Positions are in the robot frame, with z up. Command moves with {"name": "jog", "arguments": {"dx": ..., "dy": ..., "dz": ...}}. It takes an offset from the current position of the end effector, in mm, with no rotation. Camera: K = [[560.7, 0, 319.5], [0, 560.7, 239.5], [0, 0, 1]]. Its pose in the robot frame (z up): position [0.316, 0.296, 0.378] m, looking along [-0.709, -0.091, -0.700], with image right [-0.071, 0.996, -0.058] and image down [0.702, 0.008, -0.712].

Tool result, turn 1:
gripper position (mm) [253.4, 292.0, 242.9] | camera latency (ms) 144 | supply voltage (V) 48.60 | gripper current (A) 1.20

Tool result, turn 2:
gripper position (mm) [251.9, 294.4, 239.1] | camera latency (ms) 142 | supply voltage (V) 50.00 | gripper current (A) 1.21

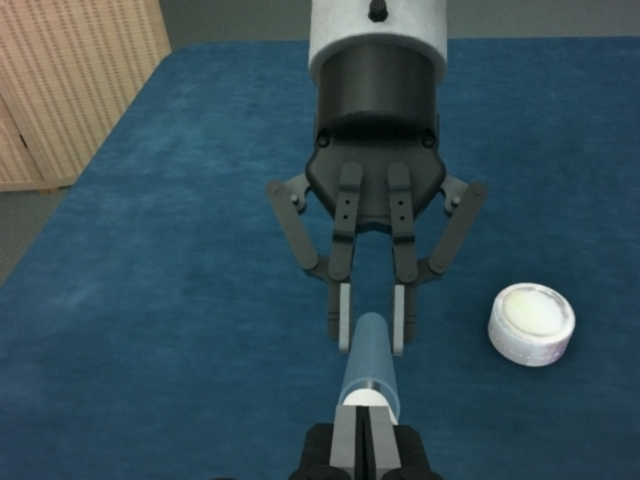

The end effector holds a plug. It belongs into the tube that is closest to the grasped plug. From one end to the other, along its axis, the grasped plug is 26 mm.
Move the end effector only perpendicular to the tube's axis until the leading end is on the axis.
{"name": "jog", "arguments": {"dx": 2.2, "dy": 0.9, "dz": -2.2}}
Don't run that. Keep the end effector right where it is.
{"name": "jog", "arguments": {"dx": 0.0, "dy": 0.0, "dz": 0.0}}
